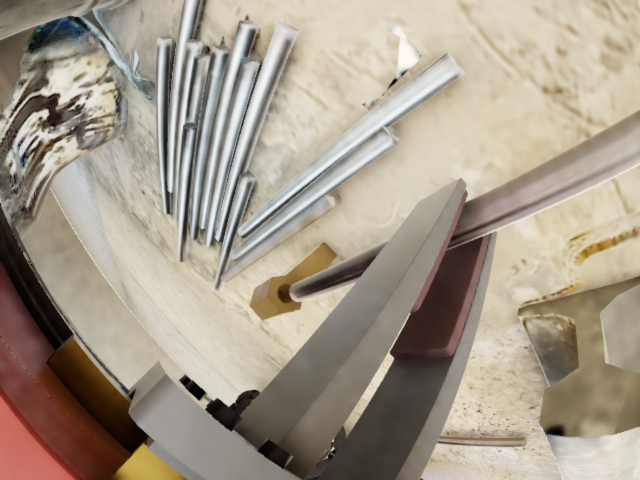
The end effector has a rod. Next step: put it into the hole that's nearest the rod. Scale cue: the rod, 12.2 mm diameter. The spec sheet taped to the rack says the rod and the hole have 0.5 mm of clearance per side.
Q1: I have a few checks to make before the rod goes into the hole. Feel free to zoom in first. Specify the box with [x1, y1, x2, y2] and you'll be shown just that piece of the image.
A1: [260, 240, 360, 340]
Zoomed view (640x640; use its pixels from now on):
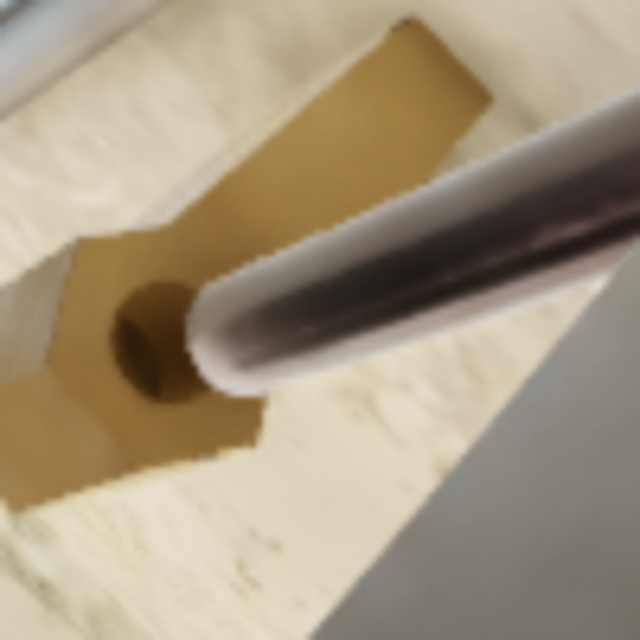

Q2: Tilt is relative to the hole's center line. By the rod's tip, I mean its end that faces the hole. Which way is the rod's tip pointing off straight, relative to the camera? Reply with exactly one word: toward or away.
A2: away

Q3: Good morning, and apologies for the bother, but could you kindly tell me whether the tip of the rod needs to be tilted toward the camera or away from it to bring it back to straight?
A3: Toward

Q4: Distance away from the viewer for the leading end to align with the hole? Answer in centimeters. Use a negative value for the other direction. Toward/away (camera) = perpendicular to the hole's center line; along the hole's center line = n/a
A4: -0.32

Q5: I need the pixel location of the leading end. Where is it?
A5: (237, 337)

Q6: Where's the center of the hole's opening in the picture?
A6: (170, 342)

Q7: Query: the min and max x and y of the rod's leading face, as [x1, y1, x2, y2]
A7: [182, 278, 291, 396]

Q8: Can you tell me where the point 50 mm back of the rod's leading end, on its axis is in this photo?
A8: (517, 228)

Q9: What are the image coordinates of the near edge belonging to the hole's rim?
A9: (117, 366)

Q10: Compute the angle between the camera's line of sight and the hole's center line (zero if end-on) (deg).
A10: 29 degrees

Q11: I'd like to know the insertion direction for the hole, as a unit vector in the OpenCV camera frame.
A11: [-0.53, 0.35, 0.77]

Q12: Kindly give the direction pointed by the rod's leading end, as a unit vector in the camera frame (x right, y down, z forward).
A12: [-0.51, 0.32, 0.80]

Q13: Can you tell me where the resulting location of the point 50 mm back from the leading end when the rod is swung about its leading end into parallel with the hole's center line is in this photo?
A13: (528, 204)
